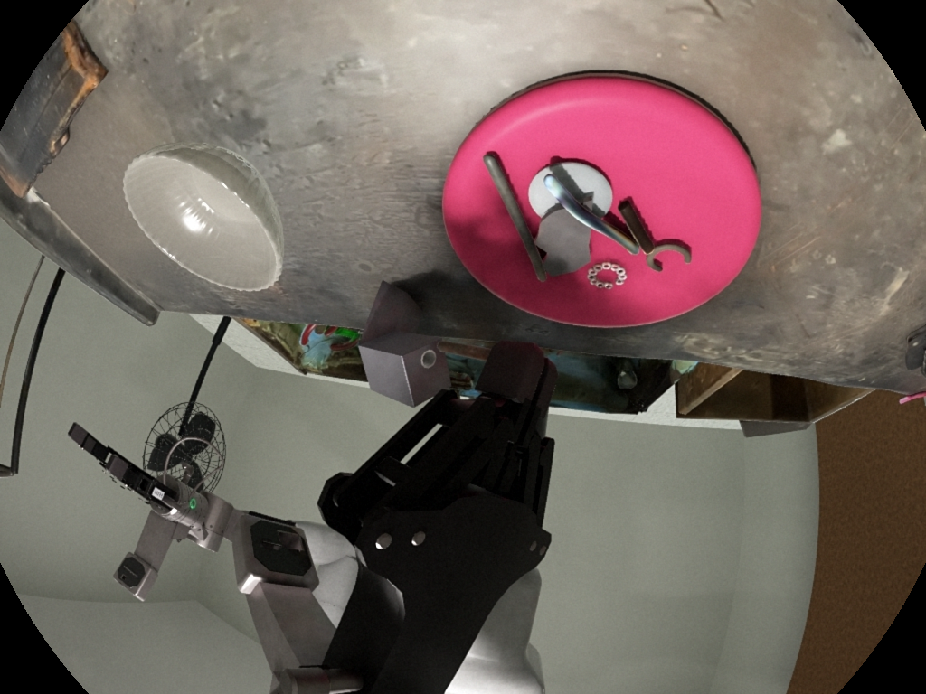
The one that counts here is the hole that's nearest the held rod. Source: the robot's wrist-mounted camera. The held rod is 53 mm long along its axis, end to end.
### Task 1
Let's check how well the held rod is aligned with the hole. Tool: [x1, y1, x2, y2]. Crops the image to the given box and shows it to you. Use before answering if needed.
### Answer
[400, 300, 500, 400]
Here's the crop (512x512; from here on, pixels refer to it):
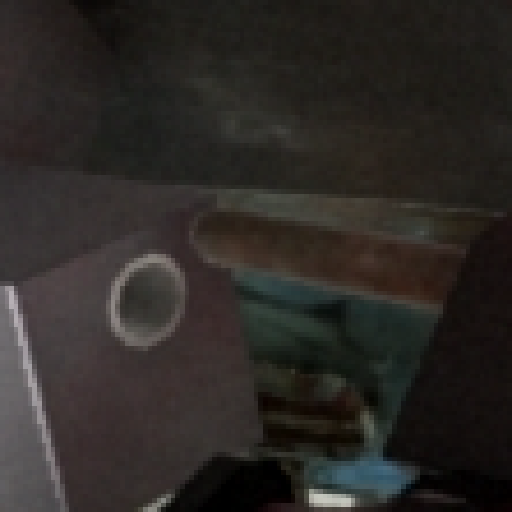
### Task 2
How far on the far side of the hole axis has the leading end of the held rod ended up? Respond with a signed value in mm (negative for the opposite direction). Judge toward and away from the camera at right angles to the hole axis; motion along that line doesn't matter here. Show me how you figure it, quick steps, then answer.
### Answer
Leading end at (201, 231), hole at (148, 301)
Gap along the axis ≈ 1.8 mm
Pushed straight in, it lands at (187, 229)
Its miss has a component of 24.3 px away from the camera
Scale that way ≈ 8.81 px/mm
Offset = 24.3 / 8.81 = 2.8 mm
=> +2.8
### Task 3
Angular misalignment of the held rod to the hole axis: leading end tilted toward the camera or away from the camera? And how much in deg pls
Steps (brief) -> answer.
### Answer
If it were straight, the held rod would be seen about 42° from end-on
It's seen about 41° from end-on
Its rear end leans 42 - 41 = 1° toward the camera, so its leading end points away from the camera
=> Away, 1 deg
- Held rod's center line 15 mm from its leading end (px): (323, 253)
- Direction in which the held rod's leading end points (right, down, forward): [-0.70, -0.12, 0.70]
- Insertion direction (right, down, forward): [-0.70, -0.12, 0.70]
